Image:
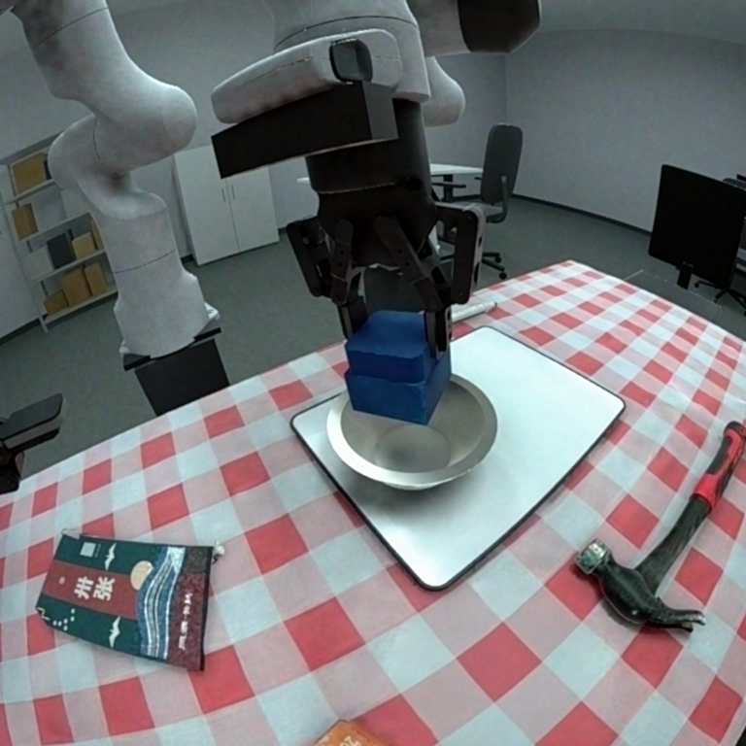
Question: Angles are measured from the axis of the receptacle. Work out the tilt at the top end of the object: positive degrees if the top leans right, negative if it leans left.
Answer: -5.7°
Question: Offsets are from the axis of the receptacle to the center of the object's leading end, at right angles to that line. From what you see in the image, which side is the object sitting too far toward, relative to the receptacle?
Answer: The left
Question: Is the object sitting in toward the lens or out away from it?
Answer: out
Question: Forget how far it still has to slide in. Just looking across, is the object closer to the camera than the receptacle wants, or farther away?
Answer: farther away
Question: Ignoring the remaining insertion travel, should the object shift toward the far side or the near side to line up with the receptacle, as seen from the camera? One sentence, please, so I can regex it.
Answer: It should shift toward the near side.
